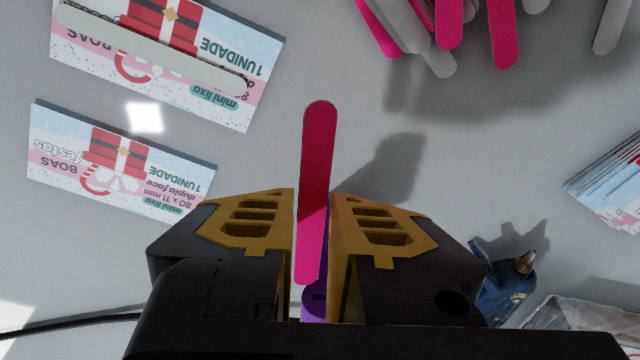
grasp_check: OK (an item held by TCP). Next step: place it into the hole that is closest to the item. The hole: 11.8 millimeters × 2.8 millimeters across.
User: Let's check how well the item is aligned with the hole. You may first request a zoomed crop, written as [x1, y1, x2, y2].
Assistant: [240, 200, 370, 330]
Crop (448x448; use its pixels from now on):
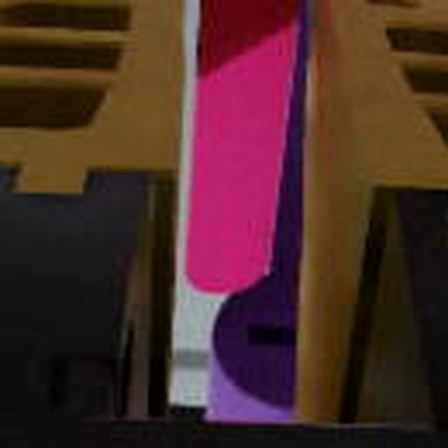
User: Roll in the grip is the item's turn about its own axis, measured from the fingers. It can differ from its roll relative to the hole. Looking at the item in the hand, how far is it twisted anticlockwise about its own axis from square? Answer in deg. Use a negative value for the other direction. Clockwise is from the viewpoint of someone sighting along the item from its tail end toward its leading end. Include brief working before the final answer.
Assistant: Across its leading end, its midline runs from (194, 294) to (254, 287)
Square in the fingers, that would run from (193, 289) to (254, 292)
So it's rolled about 12° anticlockwise
=> +12
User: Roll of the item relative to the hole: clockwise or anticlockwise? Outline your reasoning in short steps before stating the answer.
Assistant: Across its leading end, its midline runs from (194, 294) to (254, 287)
Matched to the hole, that would run from (193, 289) to (254, 292)
So it's rolled about 12° anticlockwise
=> Anticlockwise
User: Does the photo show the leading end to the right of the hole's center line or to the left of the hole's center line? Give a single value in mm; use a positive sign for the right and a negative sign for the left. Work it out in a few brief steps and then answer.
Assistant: Leading end at (224, 290), hole at (295, 336)
Gap along the axis ≈ 12.6 mm
Pushed straight in, it lands at (219, 355)
Its miss has a component of 73.8 px to the left
Scale that way ≈ 8.05 px/mm
Offset = 73.8 / 8.05 = 9.2 mm
=> -9.2
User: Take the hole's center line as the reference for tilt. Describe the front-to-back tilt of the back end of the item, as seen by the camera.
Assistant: Leaning away from the camera
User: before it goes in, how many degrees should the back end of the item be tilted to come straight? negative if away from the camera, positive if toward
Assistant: +2°
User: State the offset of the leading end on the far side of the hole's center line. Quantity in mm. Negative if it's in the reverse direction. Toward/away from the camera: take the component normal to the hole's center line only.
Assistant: -3.9
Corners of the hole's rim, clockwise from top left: (248, 325), (341, 329), (342, 348), (248, 343)
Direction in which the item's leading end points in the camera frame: [-0.08, 0.80, 0.59]
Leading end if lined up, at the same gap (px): (303, 272)
